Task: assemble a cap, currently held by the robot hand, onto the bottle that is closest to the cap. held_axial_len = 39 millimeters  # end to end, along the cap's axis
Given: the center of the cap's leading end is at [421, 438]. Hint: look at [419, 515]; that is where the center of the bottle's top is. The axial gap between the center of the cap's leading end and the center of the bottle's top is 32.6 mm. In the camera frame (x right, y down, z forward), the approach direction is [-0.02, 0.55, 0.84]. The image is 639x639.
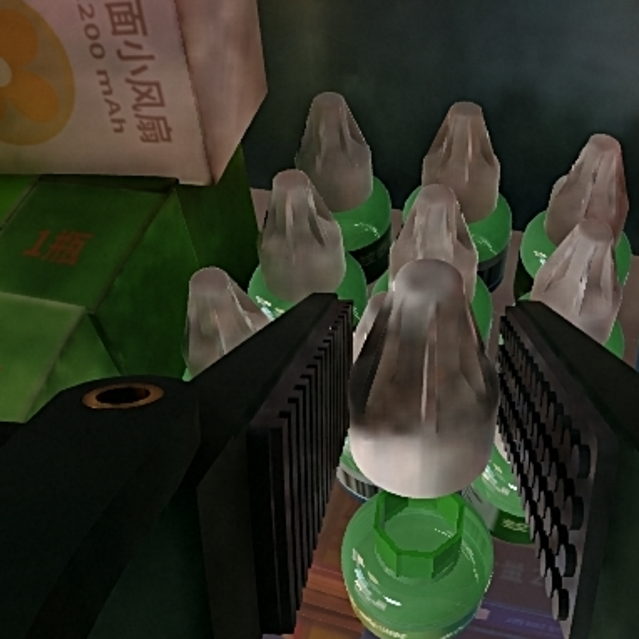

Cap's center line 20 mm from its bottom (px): [425, 365]
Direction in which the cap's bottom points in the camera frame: [-0.03, 0.66, 0.75]
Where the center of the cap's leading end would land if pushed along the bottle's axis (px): [418, 506]
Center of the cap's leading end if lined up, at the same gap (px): [422, 448]
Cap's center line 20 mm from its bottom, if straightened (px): [424, 378]
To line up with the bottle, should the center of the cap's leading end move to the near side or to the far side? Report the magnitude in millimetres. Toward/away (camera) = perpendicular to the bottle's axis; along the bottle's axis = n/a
2.2 mm to the near side
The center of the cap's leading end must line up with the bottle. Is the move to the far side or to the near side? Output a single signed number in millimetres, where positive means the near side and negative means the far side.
2.2
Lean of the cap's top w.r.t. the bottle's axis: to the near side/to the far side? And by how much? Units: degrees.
8° to the far side
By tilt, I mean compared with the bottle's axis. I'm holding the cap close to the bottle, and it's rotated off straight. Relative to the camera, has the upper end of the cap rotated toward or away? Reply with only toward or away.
away
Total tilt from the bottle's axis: 8°
